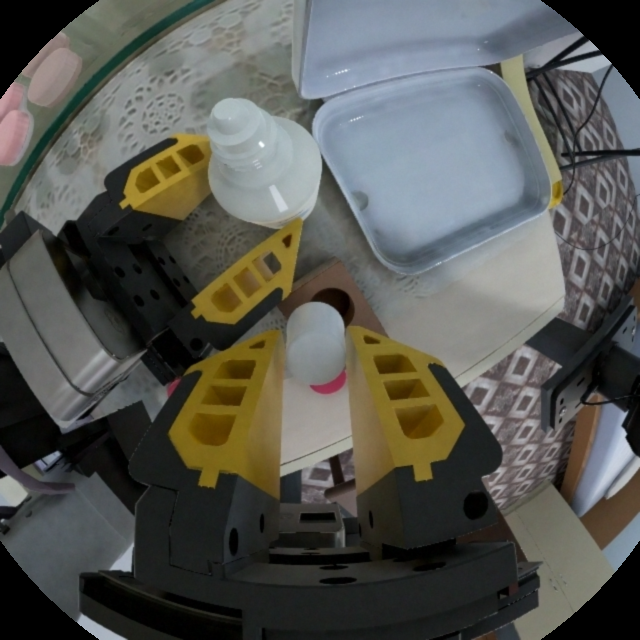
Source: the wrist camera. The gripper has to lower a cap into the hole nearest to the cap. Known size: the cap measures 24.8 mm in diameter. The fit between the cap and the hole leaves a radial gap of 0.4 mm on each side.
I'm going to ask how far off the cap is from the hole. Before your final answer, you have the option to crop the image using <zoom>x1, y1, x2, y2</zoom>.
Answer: <zoom>240, 270, 390, 420</zoom>
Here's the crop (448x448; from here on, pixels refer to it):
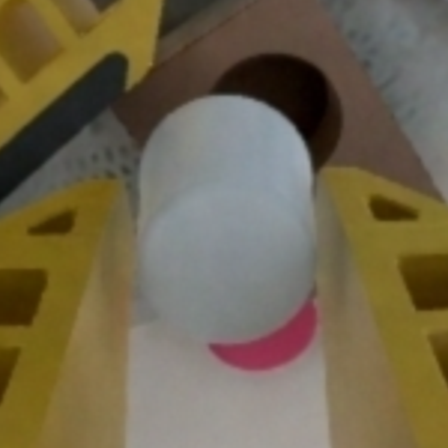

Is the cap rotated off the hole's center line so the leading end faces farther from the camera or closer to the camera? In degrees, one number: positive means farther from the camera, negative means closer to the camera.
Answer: +1

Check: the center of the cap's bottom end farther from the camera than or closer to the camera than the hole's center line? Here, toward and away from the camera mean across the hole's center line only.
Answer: Closer

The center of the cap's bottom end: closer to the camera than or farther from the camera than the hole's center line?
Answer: Closer

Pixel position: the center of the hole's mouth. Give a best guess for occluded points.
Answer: (273, 122)

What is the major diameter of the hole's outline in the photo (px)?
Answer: 141 px

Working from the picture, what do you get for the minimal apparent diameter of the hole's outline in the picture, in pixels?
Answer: 134 px

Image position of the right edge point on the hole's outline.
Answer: (342, 108)

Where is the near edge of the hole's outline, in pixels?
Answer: (260, 54)

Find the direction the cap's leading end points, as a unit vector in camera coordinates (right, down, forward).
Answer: [-0.02, -0.29, 0.96]

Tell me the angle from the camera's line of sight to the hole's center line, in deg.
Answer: 17°

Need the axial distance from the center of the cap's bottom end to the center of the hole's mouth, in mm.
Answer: 30.6 mm

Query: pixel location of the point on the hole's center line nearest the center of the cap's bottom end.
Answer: (291, 180)

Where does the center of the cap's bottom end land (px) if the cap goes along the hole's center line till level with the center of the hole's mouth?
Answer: (220, 120)

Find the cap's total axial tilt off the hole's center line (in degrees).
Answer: 2°
